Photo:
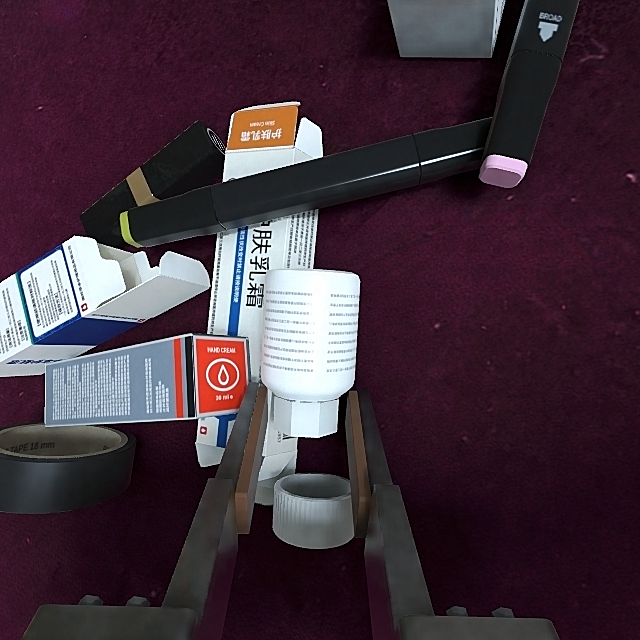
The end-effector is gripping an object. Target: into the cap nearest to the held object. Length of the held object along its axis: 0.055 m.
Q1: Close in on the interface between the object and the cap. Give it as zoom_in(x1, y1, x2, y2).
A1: zoom_in(160, 190, 510, 540)
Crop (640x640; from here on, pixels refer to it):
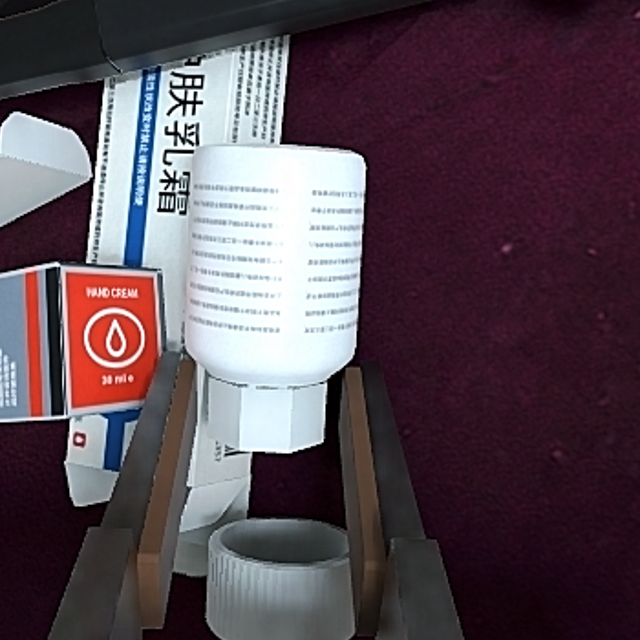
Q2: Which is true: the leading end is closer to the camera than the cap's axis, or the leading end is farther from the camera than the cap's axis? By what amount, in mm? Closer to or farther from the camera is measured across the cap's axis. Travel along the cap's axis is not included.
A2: farther, 2 mm
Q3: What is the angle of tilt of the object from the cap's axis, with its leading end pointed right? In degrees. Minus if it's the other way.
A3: 0
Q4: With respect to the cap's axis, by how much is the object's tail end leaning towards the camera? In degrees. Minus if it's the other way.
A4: 7
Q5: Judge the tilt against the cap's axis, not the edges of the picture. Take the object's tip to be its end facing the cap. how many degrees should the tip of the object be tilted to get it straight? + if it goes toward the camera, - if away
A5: +7°
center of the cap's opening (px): (286, 539)
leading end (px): (265, 432)
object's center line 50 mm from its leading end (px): (278, 176)
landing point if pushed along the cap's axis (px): (260, 534)
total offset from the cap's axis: 5 mm
